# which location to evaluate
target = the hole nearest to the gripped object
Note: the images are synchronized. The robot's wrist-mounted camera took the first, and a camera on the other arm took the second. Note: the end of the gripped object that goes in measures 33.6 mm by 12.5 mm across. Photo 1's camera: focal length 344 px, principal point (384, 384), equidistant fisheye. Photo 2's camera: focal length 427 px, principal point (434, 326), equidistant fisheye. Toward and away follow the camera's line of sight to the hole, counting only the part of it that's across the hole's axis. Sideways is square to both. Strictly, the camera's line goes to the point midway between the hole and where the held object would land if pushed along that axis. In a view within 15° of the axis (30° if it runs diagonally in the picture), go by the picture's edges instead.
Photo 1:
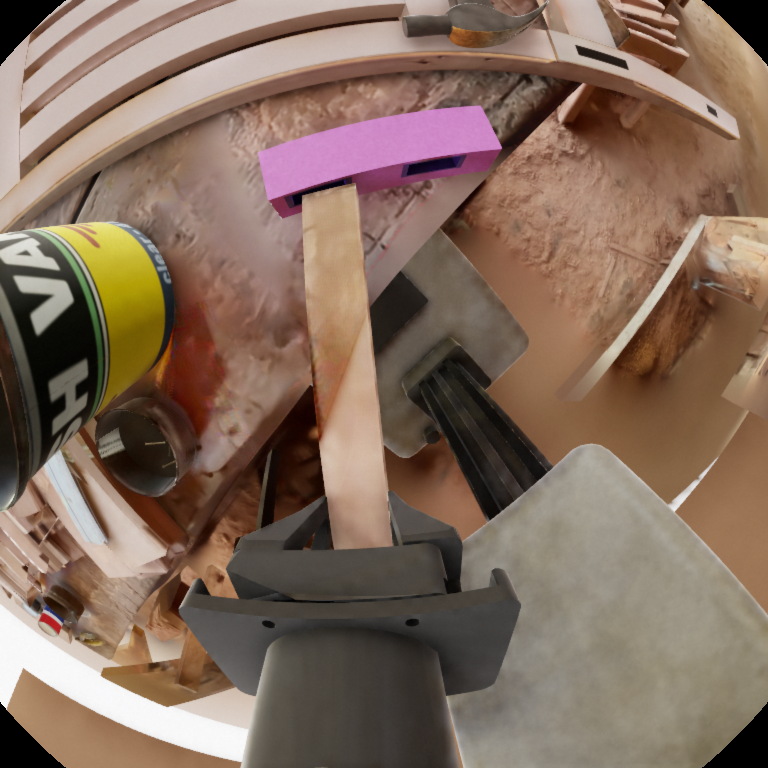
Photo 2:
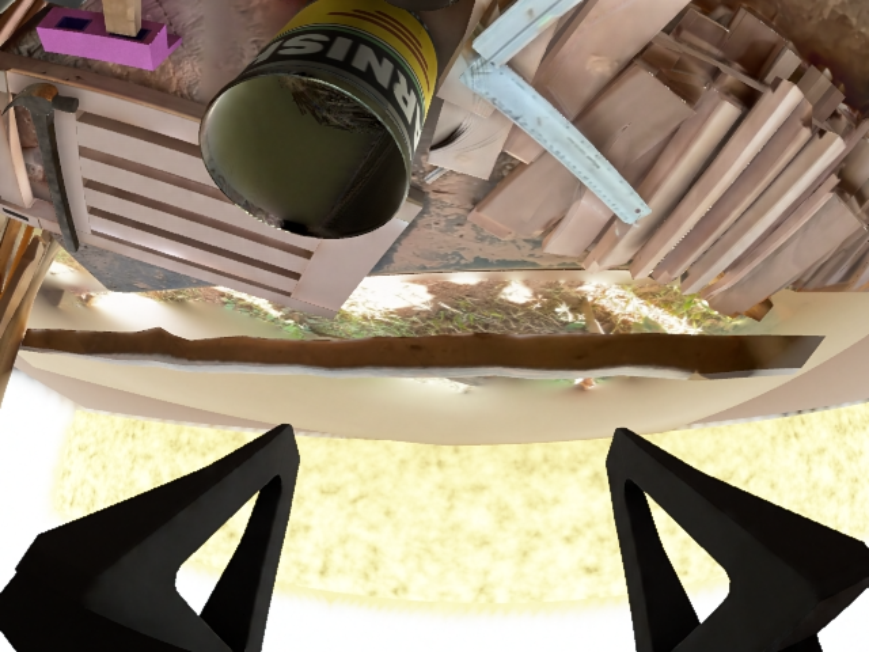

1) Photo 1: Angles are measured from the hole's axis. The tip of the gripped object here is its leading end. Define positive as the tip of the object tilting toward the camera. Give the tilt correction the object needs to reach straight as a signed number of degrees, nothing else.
8
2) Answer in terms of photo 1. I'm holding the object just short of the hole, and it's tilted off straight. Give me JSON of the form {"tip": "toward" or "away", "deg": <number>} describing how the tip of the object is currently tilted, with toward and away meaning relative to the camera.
{"tip": "away", "deg": 8}
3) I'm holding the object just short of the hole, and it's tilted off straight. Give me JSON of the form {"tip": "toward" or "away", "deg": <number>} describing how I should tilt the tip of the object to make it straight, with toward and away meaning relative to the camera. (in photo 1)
{"tip": "toward", "deg": 8}
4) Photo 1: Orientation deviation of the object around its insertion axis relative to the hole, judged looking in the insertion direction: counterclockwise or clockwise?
counterclockwise
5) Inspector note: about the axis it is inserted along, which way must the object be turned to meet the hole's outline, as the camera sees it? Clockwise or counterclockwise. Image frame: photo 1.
clockwise
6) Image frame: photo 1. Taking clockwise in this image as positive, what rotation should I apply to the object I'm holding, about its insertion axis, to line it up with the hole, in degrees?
+6°
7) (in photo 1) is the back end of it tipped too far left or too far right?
left
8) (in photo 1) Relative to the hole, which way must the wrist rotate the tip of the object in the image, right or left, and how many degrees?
Left, 10 degrees
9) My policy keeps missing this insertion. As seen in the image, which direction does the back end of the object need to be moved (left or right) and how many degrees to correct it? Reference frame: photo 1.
Right, 10 degrees
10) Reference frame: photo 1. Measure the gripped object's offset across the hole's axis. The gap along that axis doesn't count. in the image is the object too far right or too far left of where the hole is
too far right
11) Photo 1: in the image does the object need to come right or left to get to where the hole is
left
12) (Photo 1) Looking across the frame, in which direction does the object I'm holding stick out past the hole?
To the right.
